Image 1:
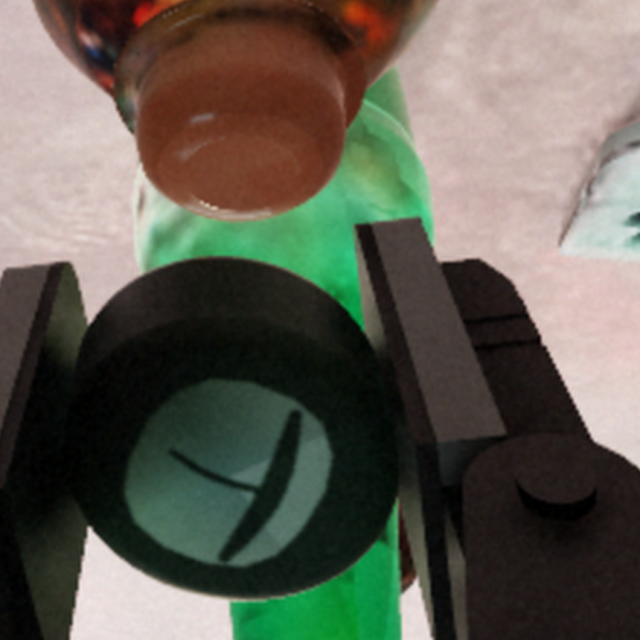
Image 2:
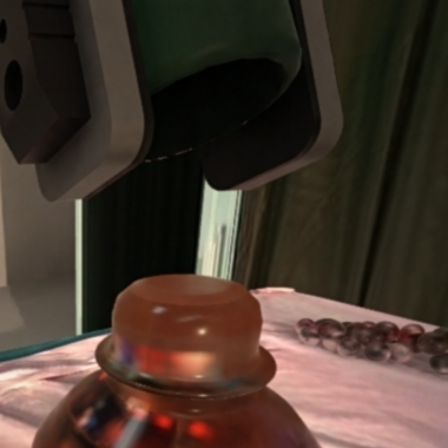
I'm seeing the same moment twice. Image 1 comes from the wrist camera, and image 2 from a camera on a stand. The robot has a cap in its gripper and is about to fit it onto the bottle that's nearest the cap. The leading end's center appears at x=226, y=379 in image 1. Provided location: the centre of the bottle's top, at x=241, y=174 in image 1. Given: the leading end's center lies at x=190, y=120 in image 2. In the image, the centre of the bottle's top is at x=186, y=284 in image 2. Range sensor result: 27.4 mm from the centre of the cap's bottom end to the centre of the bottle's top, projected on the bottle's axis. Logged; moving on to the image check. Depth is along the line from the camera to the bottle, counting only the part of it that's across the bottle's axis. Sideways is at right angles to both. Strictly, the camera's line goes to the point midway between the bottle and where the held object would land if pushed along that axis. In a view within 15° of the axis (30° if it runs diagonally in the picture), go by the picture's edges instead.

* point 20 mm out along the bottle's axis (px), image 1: x=246, y=316
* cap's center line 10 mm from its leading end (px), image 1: x=225, y=437
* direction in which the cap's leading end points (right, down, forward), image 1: [0.07, -0.29, 0.95]
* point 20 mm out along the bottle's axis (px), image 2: x=196, y=168
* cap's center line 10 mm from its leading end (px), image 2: x=175, y=62
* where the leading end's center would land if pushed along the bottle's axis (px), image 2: x=177, y=286
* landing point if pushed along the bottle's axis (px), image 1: x=222, y=177
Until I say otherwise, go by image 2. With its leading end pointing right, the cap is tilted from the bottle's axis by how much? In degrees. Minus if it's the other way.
17
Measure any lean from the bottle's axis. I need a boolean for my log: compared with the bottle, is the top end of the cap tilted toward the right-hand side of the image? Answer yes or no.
no
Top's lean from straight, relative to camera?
22° away from the camera.
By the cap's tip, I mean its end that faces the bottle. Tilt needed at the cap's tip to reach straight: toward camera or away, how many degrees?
Away, 22°
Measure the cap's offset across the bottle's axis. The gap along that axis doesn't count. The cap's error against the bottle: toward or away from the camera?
Toward
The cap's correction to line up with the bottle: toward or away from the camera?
Away
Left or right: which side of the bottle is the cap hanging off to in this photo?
left
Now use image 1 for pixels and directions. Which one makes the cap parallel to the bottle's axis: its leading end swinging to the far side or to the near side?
near side
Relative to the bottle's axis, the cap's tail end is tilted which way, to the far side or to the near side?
near side
